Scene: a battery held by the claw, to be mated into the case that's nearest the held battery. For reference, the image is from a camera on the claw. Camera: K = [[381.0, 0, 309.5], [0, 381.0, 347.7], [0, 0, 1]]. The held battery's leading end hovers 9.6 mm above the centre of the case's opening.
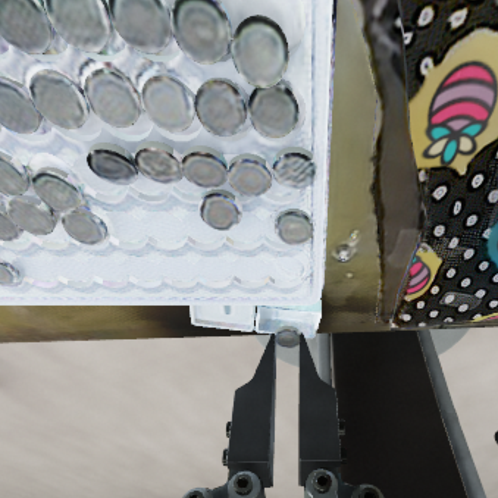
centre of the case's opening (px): (287, 322)
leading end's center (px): (287, 333)
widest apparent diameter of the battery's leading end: 28 px
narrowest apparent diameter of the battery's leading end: 19 px
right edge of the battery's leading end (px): (301, 334)
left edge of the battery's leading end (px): (273, 333)
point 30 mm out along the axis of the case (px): (285, 380)
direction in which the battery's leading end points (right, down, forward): [-0.02, -0.76, 0.65]
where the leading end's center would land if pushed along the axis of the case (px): (288, 316)
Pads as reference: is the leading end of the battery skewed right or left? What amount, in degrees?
Hard to tell from this view: probably between 26° left and 20° right. A closer look or another angle would help.
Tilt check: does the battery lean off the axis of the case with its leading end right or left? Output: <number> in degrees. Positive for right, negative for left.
-1
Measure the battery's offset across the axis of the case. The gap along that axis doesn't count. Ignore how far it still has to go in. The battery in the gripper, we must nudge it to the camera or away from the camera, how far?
Away from the camera, 3.9 mm.
